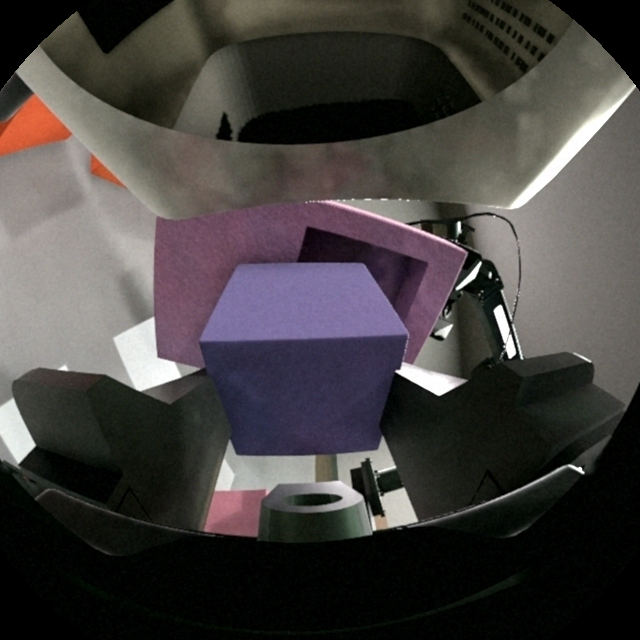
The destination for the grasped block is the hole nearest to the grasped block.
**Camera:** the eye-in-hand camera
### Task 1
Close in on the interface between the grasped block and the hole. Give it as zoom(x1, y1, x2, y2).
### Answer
zoom(130, 60, 480, 410)
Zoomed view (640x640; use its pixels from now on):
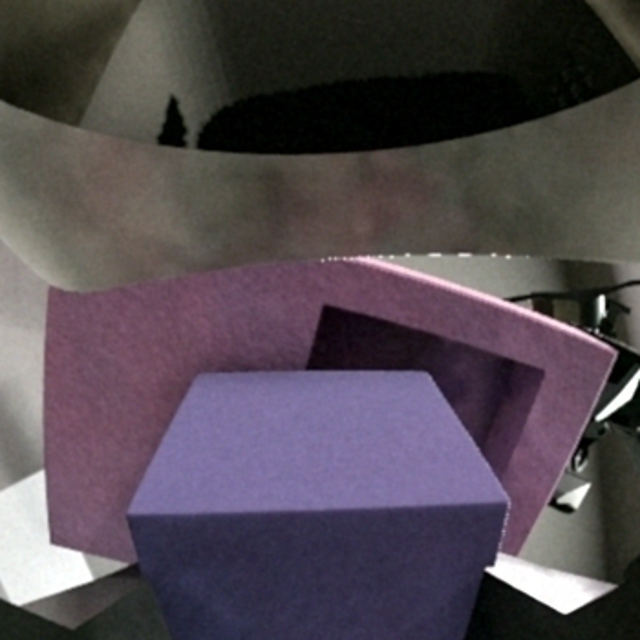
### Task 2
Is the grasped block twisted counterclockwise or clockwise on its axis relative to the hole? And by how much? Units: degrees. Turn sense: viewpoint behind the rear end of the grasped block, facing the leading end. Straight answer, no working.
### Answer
14.3 deg counterclockwise
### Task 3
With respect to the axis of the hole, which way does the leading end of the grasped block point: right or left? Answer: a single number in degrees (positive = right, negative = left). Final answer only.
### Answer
-0.2
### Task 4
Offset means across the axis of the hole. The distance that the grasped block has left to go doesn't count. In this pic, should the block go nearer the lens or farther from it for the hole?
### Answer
Nearer
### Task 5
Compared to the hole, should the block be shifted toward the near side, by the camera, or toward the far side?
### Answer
Toward the near side, 2.0 mm.
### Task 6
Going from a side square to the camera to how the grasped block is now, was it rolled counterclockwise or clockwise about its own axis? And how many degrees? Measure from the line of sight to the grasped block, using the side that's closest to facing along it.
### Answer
1.4 deg clockwise
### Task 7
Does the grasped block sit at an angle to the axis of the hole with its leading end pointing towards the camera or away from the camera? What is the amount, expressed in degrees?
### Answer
0.5 deg towards
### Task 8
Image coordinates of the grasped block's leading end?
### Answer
(316, 473)
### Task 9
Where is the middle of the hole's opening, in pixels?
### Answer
(407, 447)
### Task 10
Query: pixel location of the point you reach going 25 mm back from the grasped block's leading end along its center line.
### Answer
(318, 527)
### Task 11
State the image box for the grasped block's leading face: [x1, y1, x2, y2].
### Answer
[196, 370, 432, 558]
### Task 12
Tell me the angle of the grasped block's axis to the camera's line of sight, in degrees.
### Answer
30.0
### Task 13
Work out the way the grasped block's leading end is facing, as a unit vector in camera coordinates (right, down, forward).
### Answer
[-0.07, -0.50, 0.86]
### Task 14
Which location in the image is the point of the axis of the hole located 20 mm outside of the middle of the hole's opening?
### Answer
(422, 484)
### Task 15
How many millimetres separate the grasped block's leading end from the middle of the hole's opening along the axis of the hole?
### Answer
1.1 mm
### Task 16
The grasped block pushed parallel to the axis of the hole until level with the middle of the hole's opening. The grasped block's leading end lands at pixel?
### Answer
(316, 471)
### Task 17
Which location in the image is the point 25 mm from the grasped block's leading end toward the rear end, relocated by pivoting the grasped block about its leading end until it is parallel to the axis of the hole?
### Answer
(317, 526)
